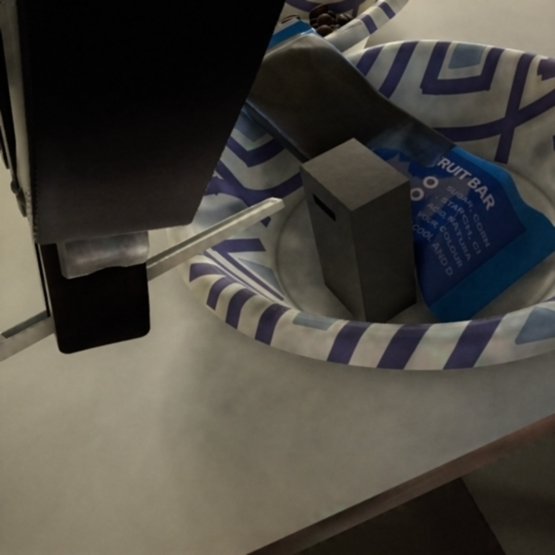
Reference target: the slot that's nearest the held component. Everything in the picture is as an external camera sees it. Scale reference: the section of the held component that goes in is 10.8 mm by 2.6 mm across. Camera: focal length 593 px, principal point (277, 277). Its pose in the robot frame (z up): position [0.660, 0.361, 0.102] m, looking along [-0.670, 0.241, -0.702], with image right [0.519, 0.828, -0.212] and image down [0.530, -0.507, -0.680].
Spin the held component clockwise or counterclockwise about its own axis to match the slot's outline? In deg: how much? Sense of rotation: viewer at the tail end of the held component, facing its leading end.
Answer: clockwise, 28°
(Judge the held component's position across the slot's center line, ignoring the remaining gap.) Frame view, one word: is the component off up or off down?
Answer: up
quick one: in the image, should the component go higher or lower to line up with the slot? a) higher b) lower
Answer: b
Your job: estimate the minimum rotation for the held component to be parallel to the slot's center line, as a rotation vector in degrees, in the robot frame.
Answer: [0, 0, -1]
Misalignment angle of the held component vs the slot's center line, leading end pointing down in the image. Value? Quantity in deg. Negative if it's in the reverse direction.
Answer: -1
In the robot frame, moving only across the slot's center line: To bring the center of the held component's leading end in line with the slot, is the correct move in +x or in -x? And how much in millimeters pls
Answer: +x, 4 mm
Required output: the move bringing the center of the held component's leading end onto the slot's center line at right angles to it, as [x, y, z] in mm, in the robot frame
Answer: [3.7, -0.2, -6.2]
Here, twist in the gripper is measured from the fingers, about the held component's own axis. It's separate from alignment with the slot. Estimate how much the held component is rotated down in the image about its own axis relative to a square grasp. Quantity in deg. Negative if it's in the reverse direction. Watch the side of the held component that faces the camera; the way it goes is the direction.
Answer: -24
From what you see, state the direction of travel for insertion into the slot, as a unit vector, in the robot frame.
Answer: [0.06, 1.00, 0.00]
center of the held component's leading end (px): (278, 201)
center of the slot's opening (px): (324, 207)
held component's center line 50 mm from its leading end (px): (105, 294)
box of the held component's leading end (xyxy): [271, 197, 286, 206]
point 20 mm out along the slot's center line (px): (260, 241)
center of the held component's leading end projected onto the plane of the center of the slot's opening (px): (313, 183)
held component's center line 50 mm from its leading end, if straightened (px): (104, 292)
